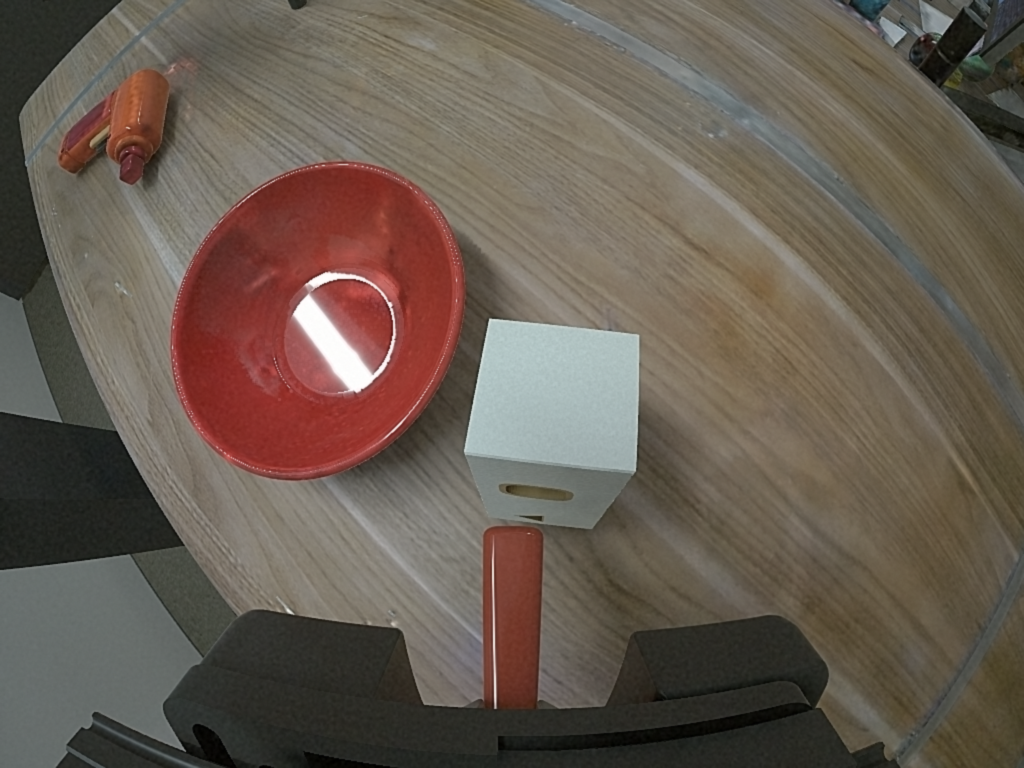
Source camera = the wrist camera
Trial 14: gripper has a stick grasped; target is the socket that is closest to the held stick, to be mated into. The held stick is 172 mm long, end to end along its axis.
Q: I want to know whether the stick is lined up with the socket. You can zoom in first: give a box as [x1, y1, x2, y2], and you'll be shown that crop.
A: [350, 400, 700, 750]
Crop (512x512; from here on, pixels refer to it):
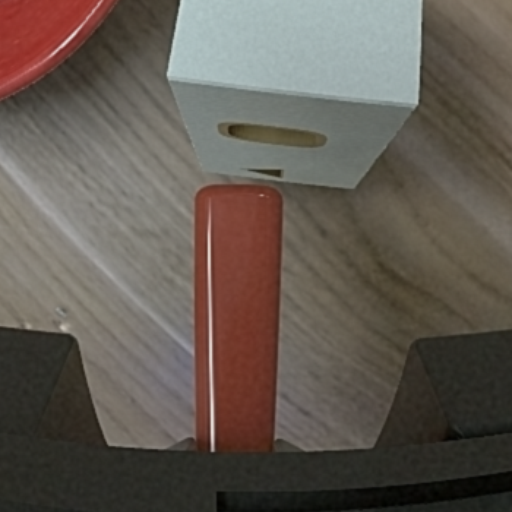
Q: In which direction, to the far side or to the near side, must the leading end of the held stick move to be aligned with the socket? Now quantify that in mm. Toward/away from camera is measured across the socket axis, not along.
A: 0.6 mm to the far side
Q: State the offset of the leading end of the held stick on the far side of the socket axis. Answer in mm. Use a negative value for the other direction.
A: -0.6
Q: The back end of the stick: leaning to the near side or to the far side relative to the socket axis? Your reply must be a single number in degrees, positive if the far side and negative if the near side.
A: -3
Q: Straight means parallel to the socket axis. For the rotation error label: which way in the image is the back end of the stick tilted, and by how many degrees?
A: Right, 7°
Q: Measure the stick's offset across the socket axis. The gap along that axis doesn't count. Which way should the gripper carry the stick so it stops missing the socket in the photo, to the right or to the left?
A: It should carry it to the right.
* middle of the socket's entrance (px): (271, 135)
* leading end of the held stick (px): (239, 185)
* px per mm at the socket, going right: 4.3
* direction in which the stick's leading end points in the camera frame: [0.02, -0.87, 0.49]
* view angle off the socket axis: 76°
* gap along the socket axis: 13.0 mm
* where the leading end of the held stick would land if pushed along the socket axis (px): (246, 131)
